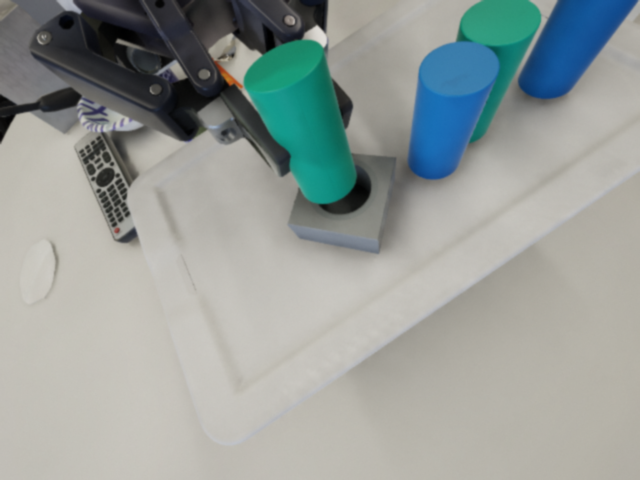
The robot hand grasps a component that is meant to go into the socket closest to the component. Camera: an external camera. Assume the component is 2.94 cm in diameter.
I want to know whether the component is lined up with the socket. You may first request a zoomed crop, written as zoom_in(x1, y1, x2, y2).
zoom_in(160, 0, 430, 270)
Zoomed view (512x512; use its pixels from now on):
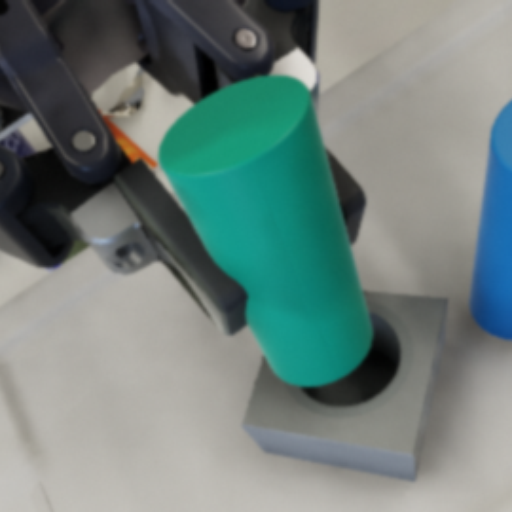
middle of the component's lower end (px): (319, 343)
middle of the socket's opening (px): (345, 356)
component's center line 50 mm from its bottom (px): (249, 170)
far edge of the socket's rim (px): (330, 312)
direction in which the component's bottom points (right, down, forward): [0.29, 0.49, 0.82]
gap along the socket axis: 6.0 mm
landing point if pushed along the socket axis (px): (323, 354)

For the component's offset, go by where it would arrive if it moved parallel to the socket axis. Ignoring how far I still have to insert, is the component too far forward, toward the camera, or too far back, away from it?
It's too far back.

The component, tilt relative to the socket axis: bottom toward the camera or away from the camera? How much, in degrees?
toward, 12°

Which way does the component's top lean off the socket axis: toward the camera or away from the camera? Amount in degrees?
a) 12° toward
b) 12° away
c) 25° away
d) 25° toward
b
